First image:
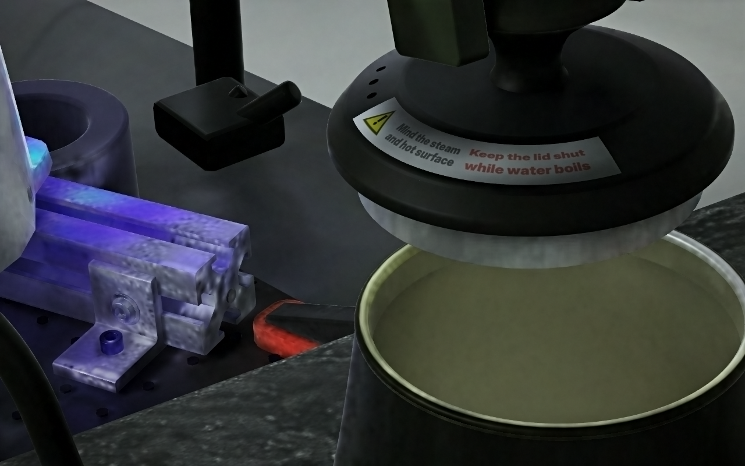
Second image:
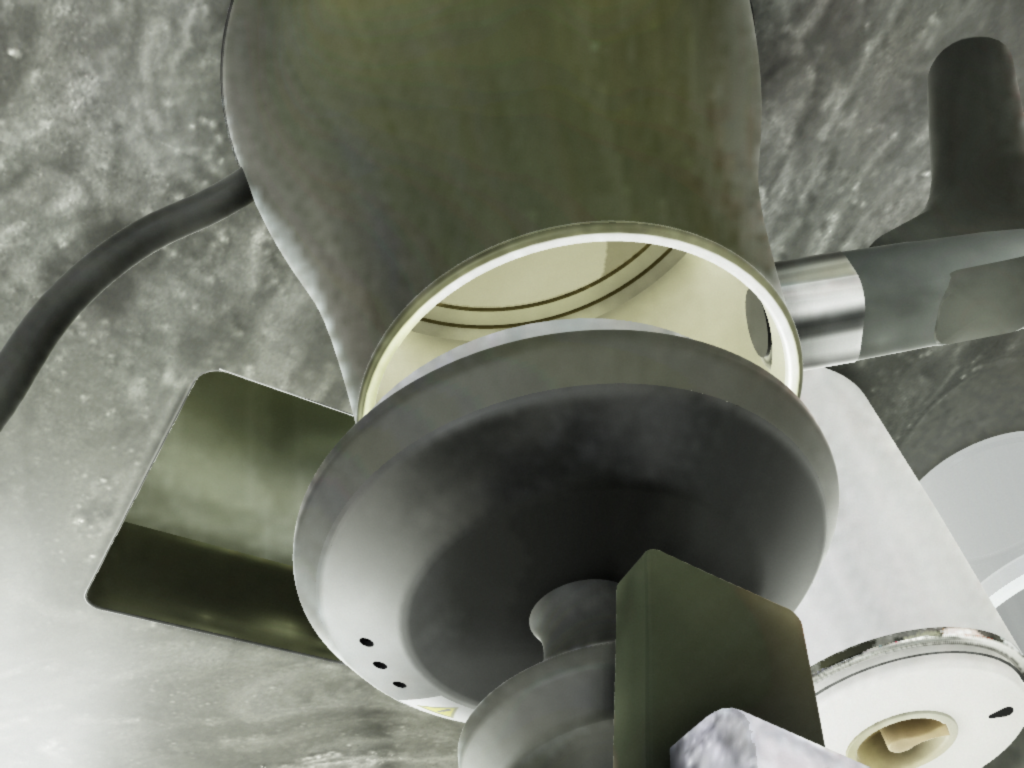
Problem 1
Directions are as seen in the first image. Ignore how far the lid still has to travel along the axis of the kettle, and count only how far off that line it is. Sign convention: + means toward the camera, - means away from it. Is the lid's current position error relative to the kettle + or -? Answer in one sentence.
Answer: The error is -.
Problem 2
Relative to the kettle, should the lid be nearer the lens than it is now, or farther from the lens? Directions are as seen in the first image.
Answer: Nearer
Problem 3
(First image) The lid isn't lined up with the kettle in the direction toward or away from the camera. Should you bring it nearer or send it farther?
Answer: Nearer
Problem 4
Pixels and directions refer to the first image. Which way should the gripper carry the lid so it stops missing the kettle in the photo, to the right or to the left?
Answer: It should carry it to the right.
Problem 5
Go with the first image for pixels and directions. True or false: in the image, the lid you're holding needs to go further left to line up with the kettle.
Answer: False
